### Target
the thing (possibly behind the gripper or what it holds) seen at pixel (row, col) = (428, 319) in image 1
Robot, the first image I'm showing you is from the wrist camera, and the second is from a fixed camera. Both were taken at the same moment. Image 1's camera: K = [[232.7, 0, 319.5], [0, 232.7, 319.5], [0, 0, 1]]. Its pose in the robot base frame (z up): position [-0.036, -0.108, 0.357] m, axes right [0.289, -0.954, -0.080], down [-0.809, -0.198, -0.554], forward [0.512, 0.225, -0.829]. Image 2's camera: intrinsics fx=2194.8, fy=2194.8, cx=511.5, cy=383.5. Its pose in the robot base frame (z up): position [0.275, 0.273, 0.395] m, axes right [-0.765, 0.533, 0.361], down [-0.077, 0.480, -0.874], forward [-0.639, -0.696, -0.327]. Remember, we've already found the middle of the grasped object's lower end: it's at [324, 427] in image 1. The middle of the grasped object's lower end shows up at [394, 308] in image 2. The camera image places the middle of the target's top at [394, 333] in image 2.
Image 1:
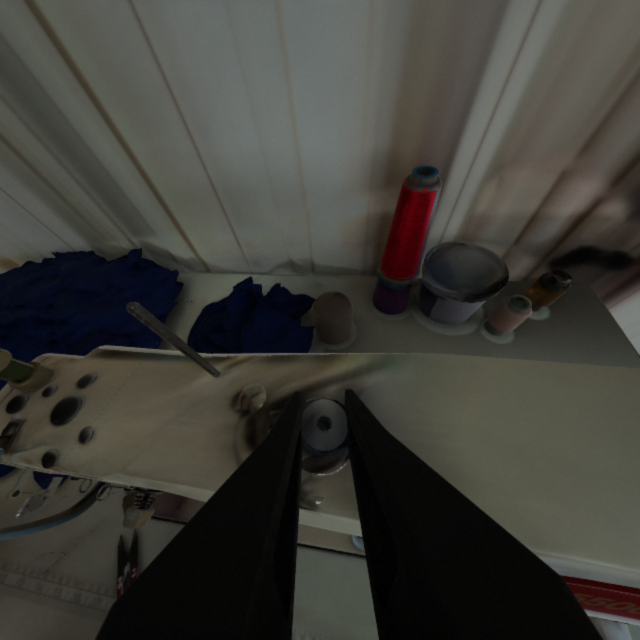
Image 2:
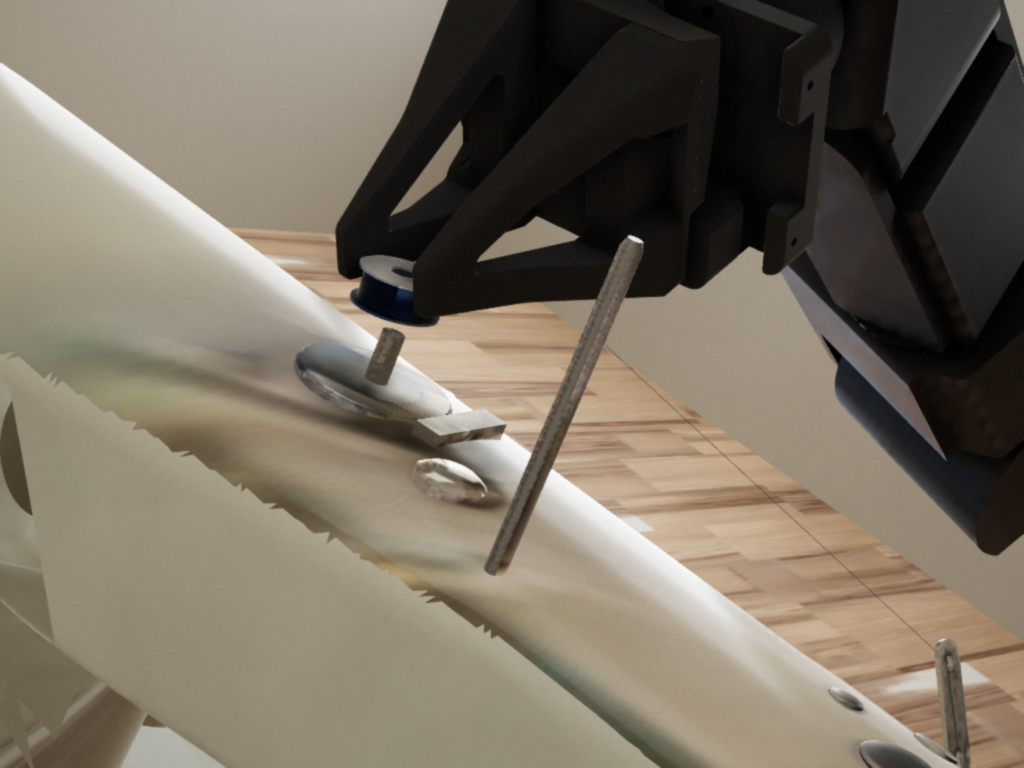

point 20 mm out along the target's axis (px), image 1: [315, 420]
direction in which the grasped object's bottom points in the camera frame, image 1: [0.00, 0.58, 0.81]
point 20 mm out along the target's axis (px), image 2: [424, 254]
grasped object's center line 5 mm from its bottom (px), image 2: [400, 288]
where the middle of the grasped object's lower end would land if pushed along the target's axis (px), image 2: [386, 327]
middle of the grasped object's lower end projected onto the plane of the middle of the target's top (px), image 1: [324, 429]

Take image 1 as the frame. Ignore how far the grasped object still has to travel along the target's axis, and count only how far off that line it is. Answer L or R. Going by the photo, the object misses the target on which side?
R

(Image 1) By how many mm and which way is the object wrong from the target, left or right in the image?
2.6 mm right

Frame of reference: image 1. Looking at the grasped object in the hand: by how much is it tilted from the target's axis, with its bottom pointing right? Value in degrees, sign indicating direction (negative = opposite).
-4

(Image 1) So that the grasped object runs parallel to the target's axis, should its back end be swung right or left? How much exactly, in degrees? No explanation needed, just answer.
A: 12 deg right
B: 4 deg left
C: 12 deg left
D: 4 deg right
B

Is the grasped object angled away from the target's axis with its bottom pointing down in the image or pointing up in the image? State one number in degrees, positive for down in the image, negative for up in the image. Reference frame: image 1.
+2
